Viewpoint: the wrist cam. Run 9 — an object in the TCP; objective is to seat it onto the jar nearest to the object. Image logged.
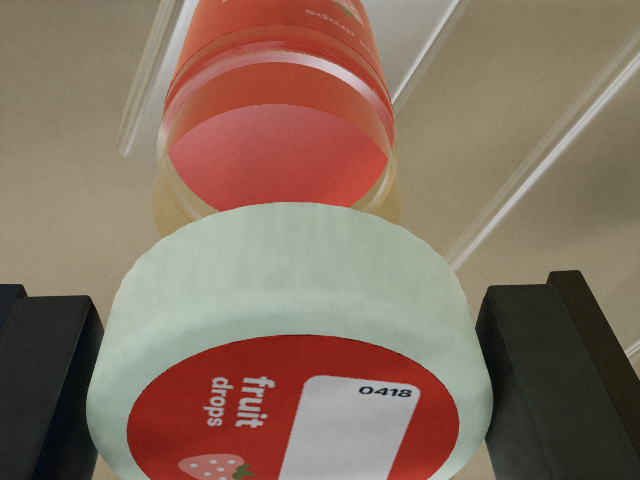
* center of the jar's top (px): (278,216)
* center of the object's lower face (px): (292,340)
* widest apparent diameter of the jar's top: 250 px
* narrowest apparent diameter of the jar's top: 198 px
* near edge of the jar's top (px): (279,102)
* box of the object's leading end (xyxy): [111, 199, 467, 437]
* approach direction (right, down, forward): [-0.03, -0.65, 0.76]
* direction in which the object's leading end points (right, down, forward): [-0.04, -0.64, 0.76]
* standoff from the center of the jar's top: 29 mm
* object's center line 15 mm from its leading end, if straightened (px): (291,424)
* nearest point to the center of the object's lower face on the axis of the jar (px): (273,330)
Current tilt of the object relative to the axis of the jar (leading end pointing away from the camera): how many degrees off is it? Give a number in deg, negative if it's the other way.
0
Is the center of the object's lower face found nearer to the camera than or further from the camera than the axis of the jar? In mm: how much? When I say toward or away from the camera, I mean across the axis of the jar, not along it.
further, 2 mm
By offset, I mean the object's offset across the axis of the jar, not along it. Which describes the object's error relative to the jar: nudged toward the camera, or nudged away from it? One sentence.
It's nudged away from the camera.
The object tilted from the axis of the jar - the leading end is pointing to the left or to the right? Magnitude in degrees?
left, 1°
